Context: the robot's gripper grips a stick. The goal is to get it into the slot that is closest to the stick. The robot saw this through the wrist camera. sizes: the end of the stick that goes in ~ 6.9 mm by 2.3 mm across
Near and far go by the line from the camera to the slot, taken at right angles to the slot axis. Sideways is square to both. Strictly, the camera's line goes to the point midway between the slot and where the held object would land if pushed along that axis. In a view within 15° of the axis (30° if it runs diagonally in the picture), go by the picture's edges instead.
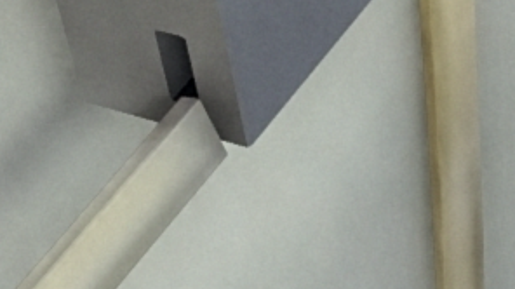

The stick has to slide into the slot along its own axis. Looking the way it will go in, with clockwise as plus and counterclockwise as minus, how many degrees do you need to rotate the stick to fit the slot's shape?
+14°
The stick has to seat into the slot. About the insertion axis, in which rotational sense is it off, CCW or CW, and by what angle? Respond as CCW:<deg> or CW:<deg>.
CCW:14
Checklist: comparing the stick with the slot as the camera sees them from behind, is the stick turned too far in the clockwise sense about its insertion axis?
No
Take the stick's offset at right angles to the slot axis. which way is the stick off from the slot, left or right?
right
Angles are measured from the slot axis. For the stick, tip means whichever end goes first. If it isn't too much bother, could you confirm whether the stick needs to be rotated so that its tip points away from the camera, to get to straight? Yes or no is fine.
Yes
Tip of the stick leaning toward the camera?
Yes
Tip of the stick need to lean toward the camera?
No
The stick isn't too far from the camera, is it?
Yes, it is.
